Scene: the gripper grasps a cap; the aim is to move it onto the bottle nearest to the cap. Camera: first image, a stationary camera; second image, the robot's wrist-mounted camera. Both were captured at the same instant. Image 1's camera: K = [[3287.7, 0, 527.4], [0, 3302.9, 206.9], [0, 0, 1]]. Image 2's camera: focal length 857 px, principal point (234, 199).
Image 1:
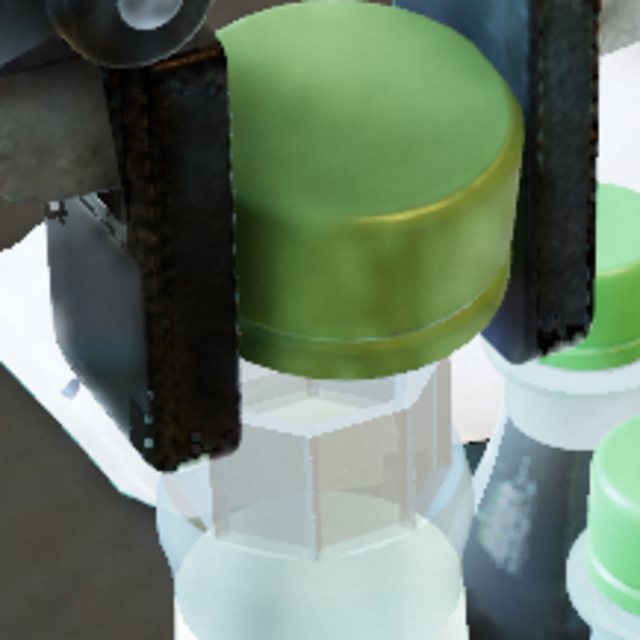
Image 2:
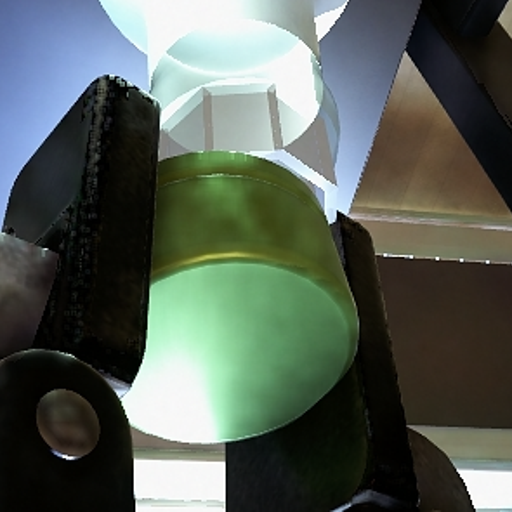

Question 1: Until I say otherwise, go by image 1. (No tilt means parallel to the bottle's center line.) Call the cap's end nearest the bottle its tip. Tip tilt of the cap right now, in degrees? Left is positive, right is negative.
+5°
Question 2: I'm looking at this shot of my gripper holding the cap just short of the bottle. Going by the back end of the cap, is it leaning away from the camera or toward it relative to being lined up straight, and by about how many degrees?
Toward the camera, 7°
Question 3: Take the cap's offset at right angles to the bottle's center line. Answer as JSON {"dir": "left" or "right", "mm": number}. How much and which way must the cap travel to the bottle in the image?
{"dir": "left", "mm": 2.5}
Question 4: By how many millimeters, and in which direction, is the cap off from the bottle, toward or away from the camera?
4.0 mm away from the camera
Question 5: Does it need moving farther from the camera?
No.
